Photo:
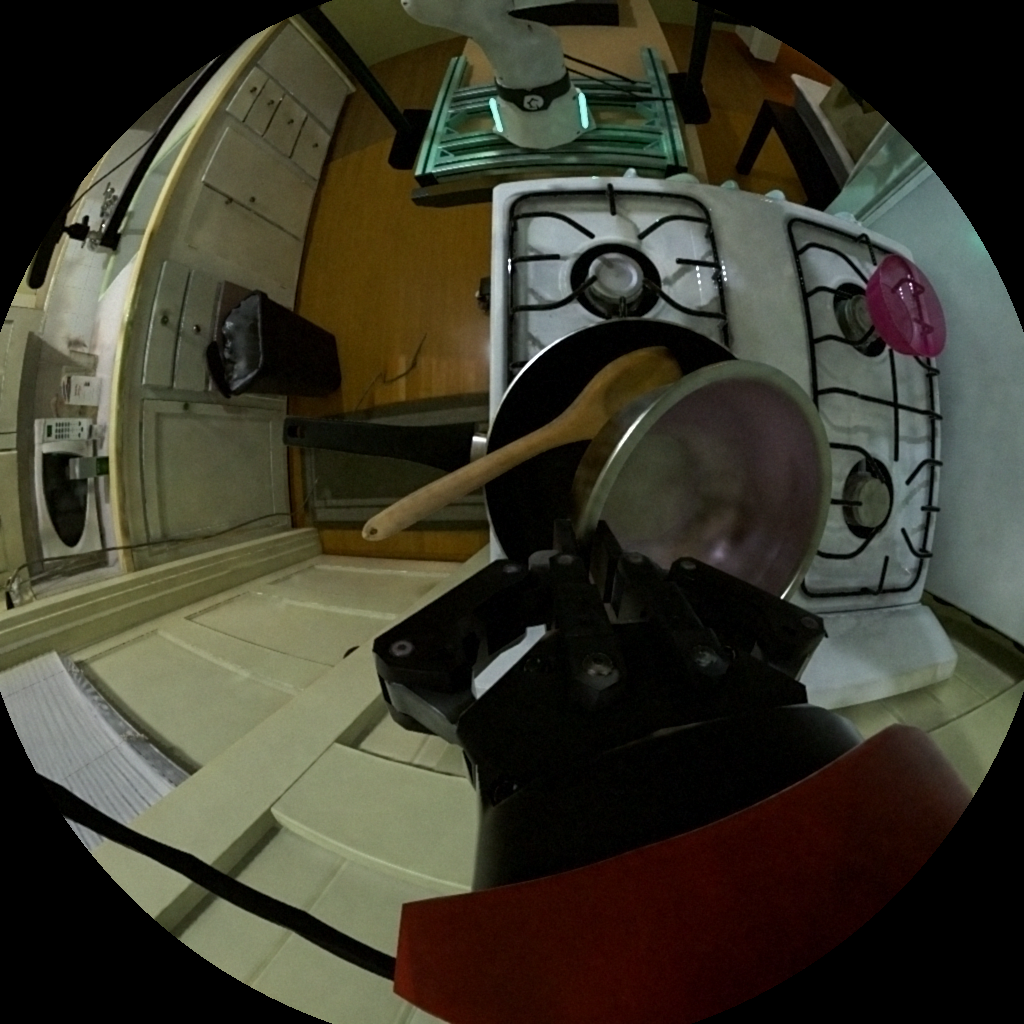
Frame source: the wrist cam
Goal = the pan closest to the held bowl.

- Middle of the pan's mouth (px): x=646, y=480
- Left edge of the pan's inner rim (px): x=486, y=476
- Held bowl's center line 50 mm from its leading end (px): x=692, y=514
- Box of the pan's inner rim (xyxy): [486, 320, 789, 630]
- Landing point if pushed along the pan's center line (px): x=643, y=485
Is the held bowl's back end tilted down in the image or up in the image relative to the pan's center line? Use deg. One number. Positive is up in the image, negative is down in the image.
-11.6
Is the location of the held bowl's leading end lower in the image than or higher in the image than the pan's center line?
Lower
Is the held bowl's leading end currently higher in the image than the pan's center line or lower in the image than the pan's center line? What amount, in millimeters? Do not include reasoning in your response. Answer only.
Lower, 4.0 mm
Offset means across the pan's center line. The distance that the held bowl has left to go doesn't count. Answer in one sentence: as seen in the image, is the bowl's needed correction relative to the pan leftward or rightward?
Its needed correction is rightward.
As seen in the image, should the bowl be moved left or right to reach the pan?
Right
